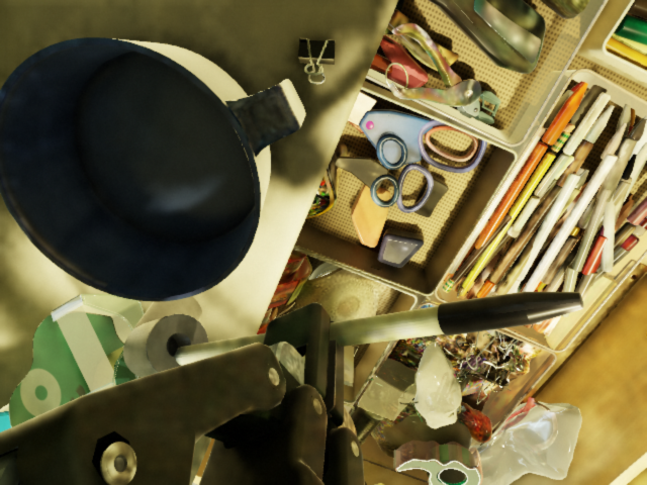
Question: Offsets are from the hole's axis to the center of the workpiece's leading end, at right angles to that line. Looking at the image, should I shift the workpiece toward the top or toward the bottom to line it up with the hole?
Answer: Shift it toward the top of the image.
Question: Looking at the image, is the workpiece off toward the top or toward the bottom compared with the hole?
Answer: It's off toward the bottom of the image.
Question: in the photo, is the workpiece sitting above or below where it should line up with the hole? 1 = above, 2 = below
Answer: 2
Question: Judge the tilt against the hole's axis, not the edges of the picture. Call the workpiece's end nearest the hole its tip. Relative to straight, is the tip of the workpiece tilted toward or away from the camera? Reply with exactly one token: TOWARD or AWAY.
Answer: TOWARD
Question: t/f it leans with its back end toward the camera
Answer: false
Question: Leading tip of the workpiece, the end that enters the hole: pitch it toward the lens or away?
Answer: Away
